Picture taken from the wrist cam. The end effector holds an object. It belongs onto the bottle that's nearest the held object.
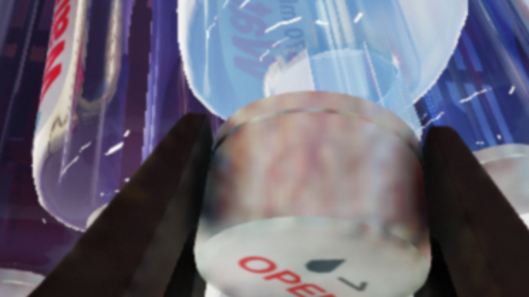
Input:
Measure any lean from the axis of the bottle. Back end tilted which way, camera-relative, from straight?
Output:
Toward the camera.
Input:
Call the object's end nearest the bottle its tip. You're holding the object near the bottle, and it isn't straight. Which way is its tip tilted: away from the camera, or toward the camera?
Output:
away
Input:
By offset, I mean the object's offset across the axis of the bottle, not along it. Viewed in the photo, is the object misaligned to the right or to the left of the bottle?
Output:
Left
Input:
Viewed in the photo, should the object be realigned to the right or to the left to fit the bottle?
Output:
Right
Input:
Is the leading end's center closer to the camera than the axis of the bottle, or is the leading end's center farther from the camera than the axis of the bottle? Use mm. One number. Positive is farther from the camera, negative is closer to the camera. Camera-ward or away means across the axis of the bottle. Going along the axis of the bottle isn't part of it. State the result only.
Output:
-9.4
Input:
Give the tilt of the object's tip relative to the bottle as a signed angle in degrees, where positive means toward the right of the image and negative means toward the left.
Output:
+10°
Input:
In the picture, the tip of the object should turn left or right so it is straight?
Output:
left
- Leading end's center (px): x=316, y=160
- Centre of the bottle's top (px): x=349, y=157
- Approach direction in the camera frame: [-0.15, -0.81, 0.57]
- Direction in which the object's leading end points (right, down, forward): [0.04, -0.80, 0.60]
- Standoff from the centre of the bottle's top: 5.5 mm
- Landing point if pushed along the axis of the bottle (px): x=311, y=132
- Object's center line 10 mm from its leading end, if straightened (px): x=327, y=217
